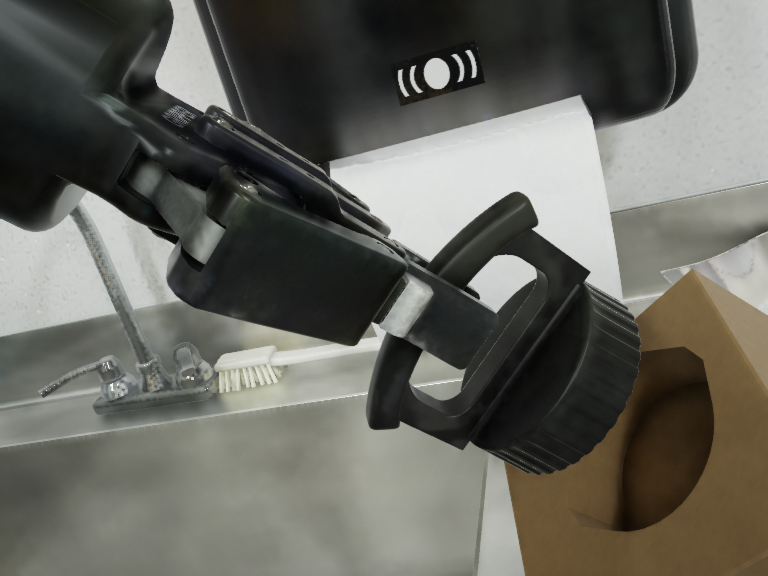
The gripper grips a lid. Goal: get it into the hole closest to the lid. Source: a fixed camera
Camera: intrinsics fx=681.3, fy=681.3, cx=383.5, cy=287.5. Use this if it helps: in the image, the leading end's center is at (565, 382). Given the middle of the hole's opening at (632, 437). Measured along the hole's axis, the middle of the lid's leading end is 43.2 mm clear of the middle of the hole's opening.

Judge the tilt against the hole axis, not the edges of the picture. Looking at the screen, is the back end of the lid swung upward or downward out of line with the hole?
upward

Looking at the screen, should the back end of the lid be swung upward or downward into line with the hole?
downward

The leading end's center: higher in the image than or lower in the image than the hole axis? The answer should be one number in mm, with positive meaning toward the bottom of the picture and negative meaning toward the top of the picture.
-7

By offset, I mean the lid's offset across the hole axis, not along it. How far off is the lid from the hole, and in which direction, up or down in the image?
7 mm up

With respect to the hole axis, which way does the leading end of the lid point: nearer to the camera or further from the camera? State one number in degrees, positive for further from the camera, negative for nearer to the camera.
-3

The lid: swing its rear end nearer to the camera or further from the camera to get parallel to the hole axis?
Nearer

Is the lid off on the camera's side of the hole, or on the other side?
the camera's side

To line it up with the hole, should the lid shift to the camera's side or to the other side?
the other side
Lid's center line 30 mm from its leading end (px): (499, 345)
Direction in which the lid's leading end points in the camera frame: [0.83, 0.47, 0.30]
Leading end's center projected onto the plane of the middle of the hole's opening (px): (651, 425)
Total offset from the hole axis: 10 mm
